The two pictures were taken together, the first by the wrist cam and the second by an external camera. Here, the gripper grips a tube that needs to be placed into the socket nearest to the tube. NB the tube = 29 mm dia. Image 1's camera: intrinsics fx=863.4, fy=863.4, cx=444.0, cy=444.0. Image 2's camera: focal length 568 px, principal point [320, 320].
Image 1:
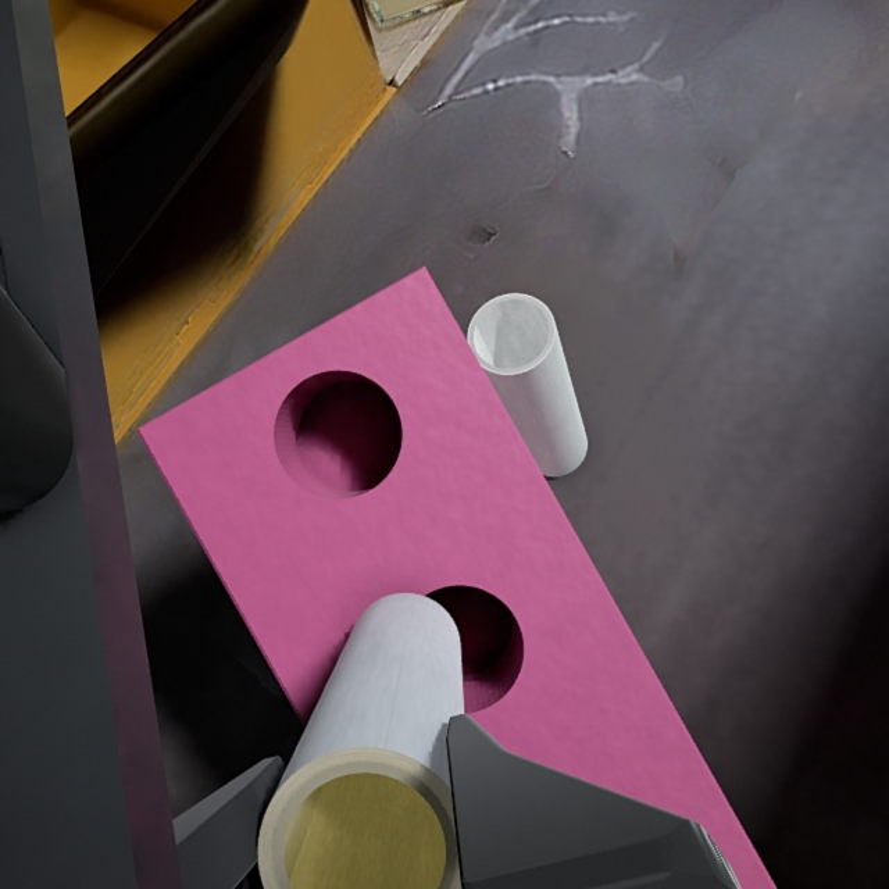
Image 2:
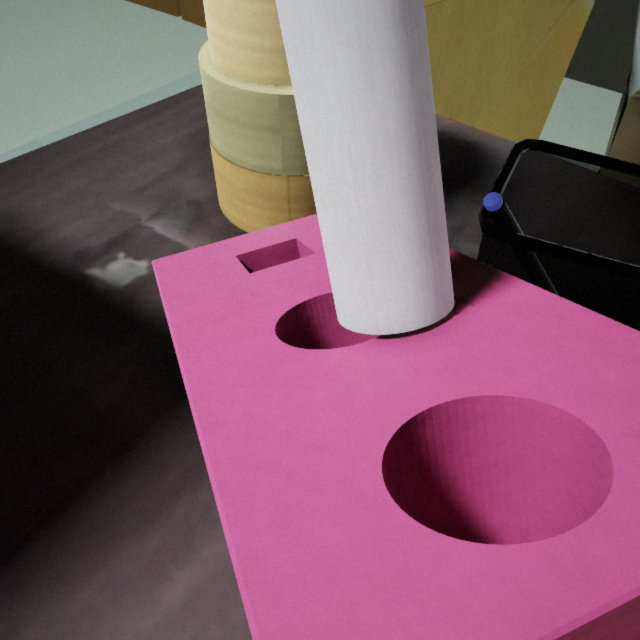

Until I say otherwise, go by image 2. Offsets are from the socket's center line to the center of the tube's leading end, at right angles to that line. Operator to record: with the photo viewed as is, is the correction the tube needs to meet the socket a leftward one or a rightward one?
Leftward

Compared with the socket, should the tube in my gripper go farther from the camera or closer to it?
It should go farther from the camera.
